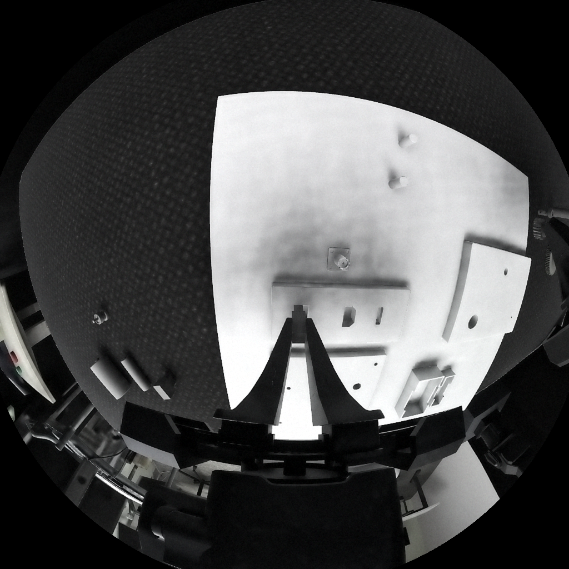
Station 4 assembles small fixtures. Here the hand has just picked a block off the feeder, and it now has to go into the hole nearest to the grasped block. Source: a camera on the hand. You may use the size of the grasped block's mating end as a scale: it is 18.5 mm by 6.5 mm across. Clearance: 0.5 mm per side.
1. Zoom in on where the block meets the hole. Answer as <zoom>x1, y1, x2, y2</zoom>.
<zoom>270, 270, 370, 370</zoom>
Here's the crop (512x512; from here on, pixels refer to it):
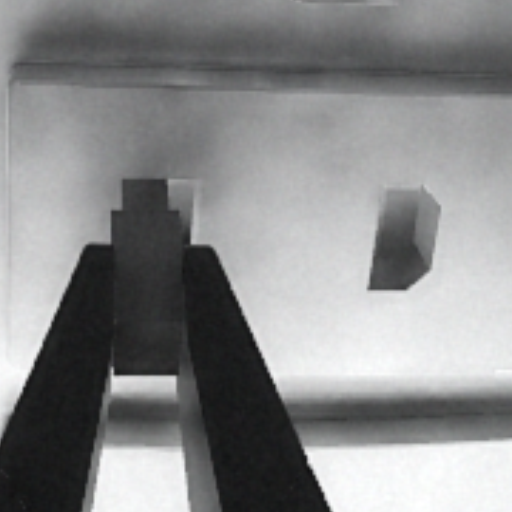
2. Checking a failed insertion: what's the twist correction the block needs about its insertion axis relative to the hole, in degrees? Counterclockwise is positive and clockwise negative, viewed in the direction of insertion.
-3°
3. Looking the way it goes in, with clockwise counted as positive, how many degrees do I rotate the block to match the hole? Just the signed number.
+3
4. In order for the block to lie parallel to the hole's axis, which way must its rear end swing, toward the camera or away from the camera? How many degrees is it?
Toward, 12°
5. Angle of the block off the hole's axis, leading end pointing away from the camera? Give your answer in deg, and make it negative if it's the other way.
-12
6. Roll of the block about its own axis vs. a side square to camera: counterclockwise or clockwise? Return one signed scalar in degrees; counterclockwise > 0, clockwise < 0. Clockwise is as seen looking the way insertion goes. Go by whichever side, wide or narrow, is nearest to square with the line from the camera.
-2
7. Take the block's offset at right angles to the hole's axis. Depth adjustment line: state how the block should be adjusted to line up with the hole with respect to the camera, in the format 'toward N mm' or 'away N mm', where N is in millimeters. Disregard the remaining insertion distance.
away 4.6 mm
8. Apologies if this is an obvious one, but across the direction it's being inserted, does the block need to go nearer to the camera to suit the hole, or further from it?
further
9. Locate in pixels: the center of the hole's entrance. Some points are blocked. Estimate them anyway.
(174, 237)
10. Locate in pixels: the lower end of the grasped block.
(143, 230)
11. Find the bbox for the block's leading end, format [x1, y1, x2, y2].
[121, 178, 167, 278]
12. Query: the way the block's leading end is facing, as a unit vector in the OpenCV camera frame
[0.03, -0.48, 0.88]
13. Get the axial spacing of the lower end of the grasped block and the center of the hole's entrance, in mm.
5.6 mm
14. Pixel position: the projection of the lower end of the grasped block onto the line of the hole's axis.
(176, 254)
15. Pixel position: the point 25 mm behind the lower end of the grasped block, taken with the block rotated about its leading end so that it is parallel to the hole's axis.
(150, 314)
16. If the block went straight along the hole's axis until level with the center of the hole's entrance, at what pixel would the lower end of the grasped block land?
(142, 214)
